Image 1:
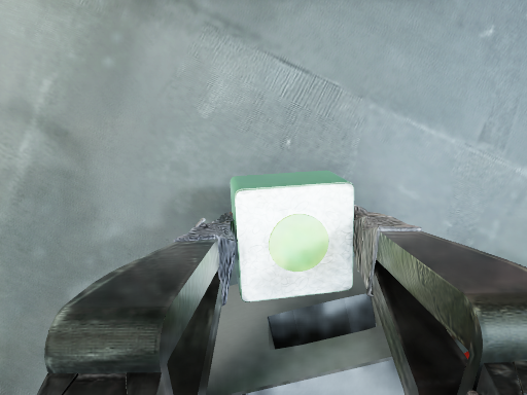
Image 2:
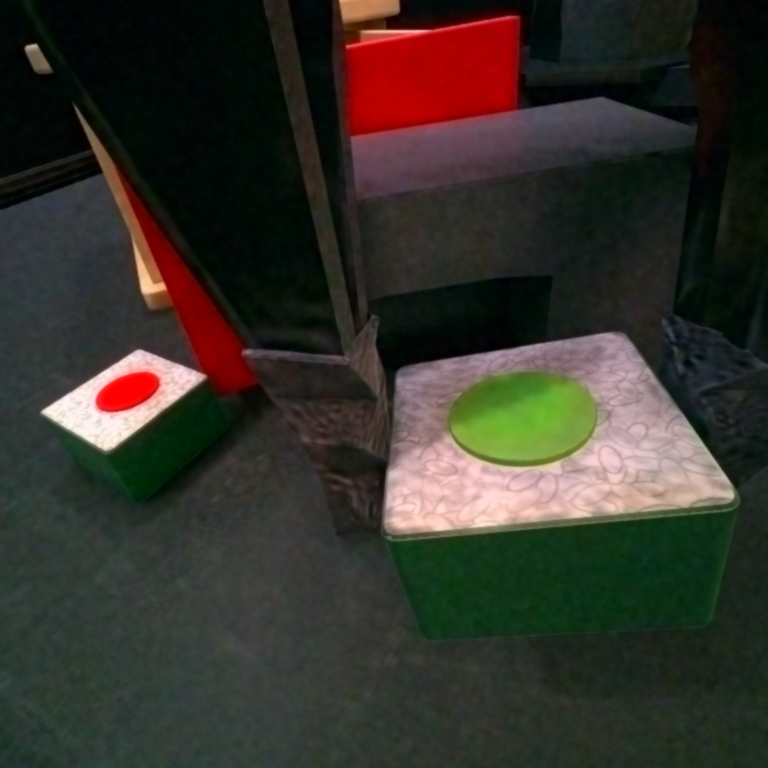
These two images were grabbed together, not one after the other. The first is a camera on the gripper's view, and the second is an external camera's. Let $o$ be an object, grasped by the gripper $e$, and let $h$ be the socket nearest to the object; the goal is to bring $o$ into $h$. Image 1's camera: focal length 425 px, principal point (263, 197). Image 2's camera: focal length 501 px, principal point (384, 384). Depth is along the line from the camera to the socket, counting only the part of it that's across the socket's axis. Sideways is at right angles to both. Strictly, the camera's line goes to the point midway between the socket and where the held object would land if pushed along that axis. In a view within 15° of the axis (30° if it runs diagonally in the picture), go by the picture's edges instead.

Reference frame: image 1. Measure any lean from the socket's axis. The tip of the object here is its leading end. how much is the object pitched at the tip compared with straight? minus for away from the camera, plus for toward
-4.3°
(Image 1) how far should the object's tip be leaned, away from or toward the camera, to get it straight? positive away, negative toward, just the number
-4.3°
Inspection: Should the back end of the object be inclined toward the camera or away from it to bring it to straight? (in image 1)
The back end should be inclined 4.3° away from the camera.
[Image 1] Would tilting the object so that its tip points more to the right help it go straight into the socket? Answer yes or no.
yes
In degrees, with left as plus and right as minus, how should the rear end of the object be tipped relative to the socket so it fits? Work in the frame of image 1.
+10.5°
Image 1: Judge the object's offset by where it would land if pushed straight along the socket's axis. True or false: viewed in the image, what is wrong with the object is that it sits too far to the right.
False
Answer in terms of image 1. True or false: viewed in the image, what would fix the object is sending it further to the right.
True
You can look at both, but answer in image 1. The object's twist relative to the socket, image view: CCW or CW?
CCW
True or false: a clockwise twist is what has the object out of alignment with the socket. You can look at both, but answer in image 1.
False
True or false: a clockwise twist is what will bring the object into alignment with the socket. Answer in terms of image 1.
True
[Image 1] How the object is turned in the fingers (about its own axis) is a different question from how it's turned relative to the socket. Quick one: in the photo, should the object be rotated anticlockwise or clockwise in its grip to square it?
It should be rotated clockwise in its grip.
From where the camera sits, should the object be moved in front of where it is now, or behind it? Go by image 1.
in front
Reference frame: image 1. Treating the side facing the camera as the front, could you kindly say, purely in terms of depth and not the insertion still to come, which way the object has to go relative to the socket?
Toward the front
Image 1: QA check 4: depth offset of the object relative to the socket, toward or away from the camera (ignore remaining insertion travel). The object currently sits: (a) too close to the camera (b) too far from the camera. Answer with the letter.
b
